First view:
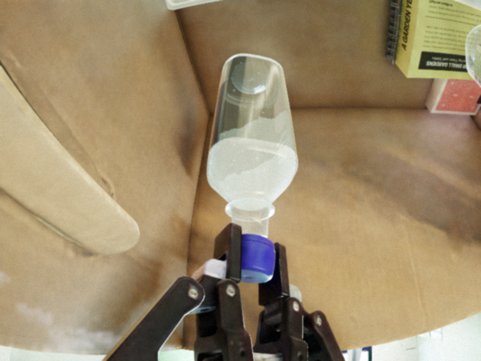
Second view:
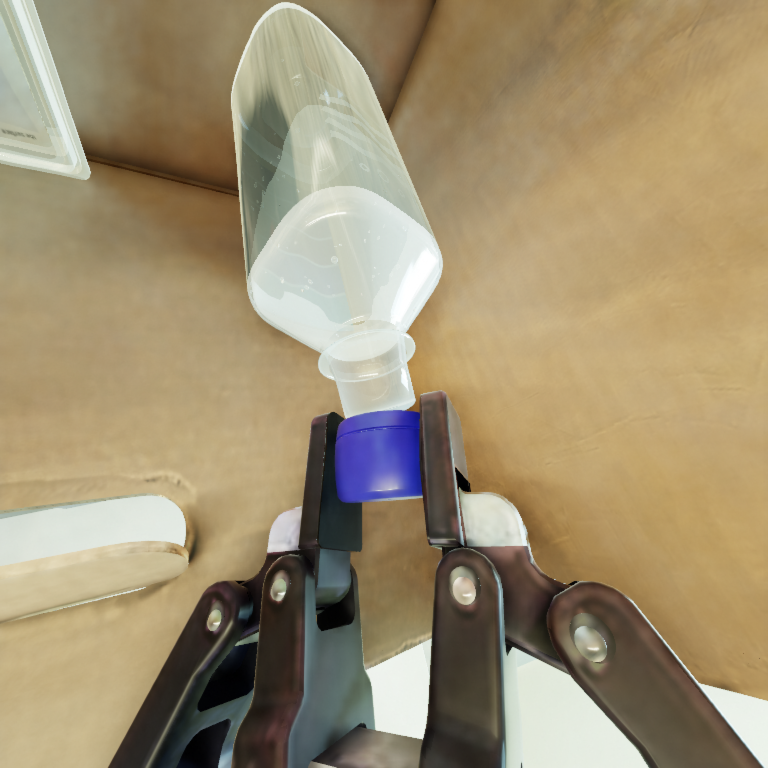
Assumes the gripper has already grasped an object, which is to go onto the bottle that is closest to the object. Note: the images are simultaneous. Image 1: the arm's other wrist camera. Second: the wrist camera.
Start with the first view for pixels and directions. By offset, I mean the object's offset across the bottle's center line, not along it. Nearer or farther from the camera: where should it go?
farther

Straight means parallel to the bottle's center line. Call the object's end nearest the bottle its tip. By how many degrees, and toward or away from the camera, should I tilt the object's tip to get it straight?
8 degrees, toward the camera.

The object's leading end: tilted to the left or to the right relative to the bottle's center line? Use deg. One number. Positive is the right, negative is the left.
6

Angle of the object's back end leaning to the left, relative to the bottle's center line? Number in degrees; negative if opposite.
6

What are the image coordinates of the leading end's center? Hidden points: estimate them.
(252, 244)

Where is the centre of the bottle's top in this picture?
(249, 236)

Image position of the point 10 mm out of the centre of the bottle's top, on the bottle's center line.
(249, 251)

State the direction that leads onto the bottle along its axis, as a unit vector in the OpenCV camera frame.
[0.03, -0.84, 0.55]

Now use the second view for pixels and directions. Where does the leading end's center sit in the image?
(385, 423)

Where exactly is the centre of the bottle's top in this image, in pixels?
(380, 409)

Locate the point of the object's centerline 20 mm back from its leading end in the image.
(389, 492)

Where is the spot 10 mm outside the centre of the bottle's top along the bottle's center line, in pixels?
(388, 439)

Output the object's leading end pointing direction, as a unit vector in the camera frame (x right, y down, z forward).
[-0.07, -0.93, 0.37]

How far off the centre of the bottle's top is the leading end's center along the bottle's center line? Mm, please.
5.2 mm

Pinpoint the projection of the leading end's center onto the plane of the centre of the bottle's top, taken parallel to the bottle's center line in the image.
(381, 407)

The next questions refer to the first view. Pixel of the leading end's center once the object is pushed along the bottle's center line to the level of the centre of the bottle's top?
(252, 236)
